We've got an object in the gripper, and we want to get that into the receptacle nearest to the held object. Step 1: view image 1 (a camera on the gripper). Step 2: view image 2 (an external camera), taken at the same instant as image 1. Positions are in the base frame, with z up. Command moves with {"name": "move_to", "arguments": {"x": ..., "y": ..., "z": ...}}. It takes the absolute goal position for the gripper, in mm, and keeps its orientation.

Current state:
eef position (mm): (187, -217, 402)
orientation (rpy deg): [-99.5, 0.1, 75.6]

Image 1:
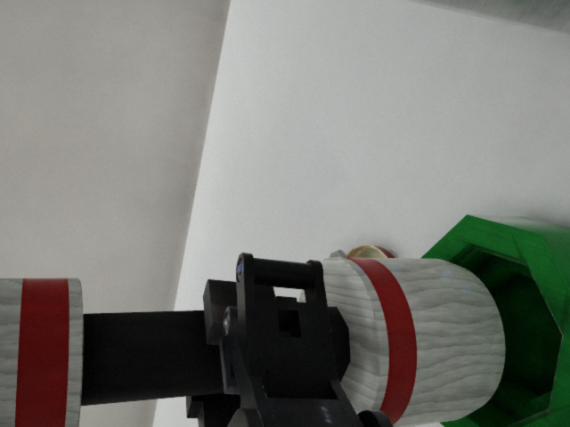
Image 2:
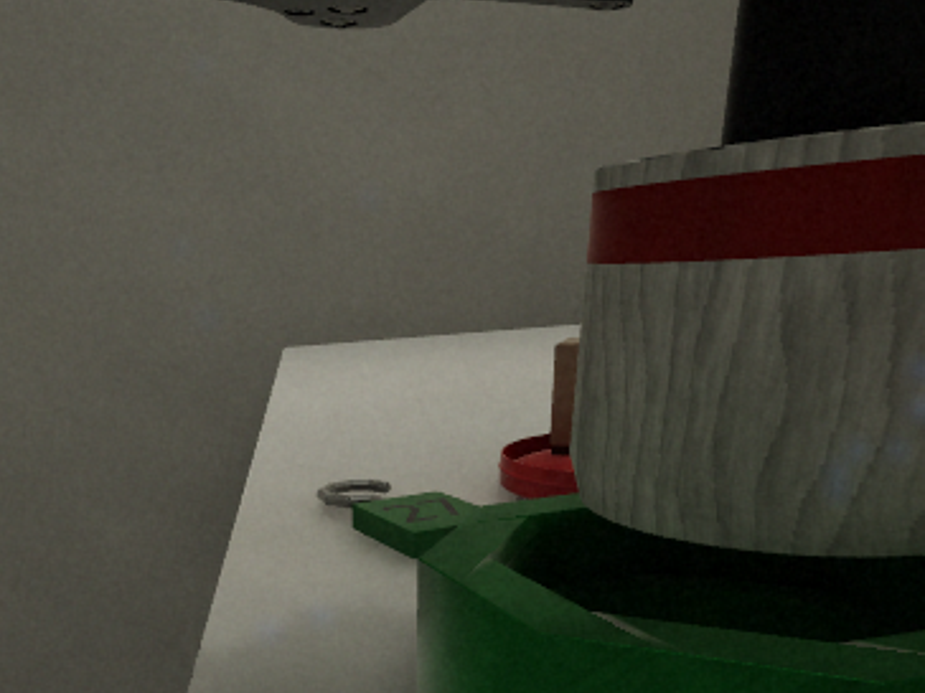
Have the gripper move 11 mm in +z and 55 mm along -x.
{"name": "move_to", "arguments": {"x": 132, "y": -217, "z": 413}}
